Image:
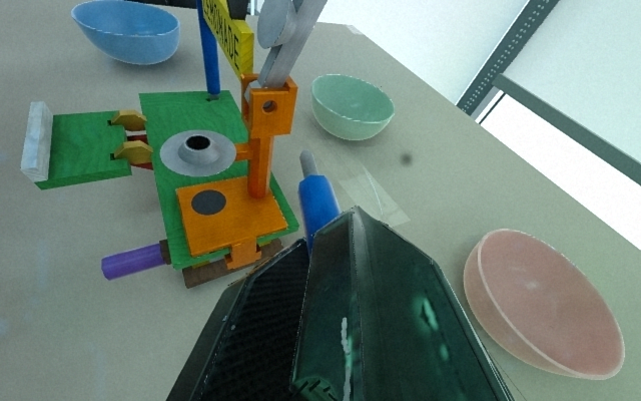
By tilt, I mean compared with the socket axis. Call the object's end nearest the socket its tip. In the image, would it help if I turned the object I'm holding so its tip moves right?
No
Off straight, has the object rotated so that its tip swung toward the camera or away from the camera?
Away from the camera
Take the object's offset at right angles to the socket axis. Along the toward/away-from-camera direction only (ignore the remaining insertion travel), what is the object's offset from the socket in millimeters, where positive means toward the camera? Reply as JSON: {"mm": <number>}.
{"mm": -2}
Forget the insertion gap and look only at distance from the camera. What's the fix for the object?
Move it toward the camera.
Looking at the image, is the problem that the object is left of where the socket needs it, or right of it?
It's right of it.
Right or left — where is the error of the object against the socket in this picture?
Right
